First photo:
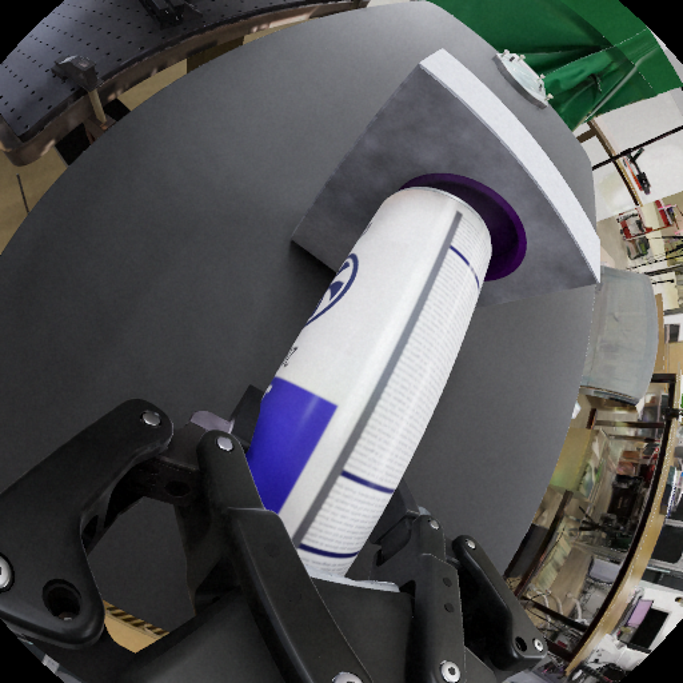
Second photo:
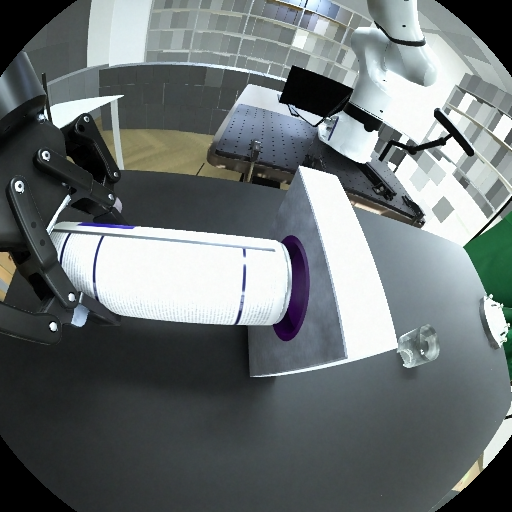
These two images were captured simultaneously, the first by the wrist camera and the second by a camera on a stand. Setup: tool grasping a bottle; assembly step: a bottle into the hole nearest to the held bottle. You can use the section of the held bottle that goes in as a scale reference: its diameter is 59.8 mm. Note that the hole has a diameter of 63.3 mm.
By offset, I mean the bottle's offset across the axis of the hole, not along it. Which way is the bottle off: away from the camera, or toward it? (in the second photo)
away
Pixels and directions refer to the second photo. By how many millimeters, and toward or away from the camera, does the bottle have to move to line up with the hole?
10 mm toward the camera.
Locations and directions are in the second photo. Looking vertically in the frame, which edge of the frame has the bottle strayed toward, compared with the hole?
The top edge
